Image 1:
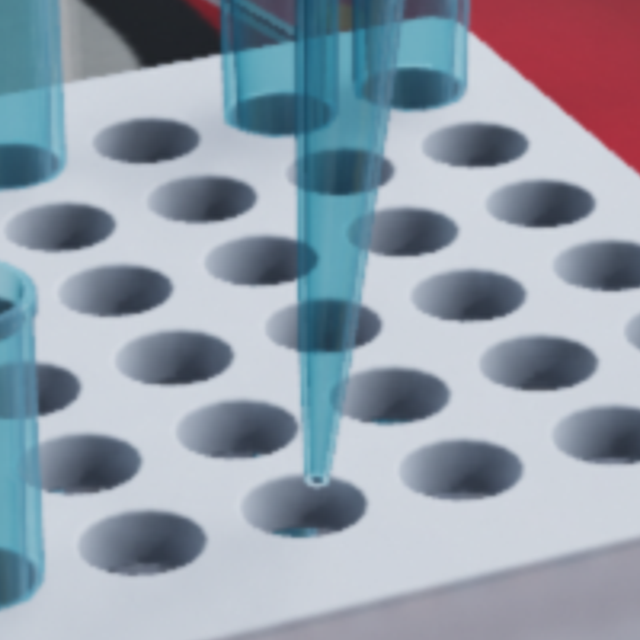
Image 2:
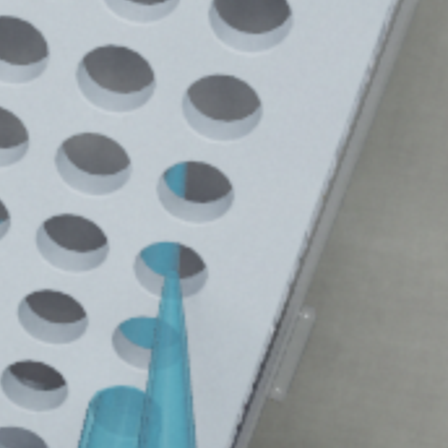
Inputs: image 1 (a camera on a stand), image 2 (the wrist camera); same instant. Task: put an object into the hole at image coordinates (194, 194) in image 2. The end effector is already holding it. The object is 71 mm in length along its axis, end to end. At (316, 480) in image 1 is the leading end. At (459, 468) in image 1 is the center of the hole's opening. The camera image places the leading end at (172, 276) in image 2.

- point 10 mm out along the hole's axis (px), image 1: (459, 324)
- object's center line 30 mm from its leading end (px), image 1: (346, 43)
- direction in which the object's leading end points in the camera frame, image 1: [-0.07, 0.83, 0.55]
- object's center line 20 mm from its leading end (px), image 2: (168, 409)
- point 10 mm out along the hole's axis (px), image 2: (182, 254)
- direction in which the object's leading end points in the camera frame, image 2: [0.07, -0.57, 0.82]
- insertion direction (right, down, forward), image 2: [0.18, -0.57, 0.80]
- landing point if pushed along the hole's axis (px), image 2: (174, 266)
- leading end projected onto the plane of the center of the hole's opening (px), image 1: (317, 503)
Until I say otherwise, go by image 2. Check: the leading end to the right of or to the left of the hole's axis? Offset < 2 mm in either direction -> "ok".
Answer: ok
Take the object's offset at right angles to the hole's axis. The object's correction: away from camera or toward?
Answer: Toward the camera.
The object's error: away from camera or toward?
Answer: Away from the camera.
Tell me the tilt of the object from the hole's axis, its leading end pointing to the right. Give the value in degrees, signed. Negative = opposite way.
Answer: -6
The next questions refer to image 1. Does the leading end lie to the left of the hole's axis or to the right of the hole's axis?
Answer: left
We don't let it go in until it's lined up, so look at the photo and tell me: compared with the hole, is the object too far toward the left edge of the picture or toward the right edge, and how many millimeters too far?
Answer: Toward the left edge, 9 mm
